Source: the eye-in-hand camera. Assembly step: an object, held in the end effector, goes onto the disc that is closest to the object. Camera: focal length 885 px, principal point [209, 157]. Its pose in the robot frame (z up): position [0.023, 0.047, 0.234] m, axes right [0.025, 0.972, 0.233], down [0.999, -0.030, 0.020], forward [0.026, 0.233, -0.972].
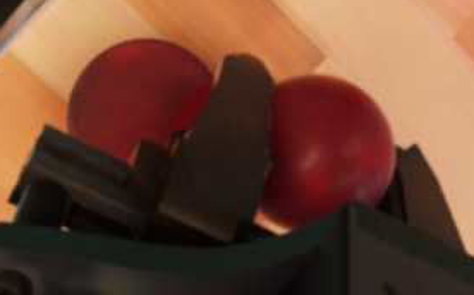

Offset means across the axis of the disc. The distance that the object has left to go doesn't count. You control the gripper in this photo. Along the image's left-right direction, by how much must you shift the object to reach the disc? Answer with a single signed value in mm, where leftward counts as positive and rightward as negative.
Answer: +23 mm
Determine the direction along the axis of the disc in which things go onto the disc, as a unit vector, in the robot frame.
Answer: [0.00, 0.00, -1.00]
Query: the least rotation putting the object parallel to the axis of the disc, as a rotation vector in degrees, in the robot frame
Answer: [0, 0, 0]
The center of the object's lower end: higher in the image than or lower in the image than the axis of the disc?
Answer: lower
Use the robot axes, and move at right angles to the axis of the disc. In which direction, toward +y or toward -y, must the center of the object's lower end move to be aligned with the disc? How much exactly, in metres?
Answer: -y, 0.023 m
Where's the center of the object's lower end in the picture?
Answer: [239, 152]
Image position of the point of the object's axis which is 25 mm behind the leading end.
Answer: [268, 153]
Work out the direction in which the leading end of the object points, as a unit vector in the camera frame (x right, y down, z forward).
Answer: [-0.23, -0.02, 0.97]
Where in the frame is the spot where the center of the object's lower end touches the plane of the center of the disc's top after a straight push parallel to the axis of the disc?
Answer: [238, 151]
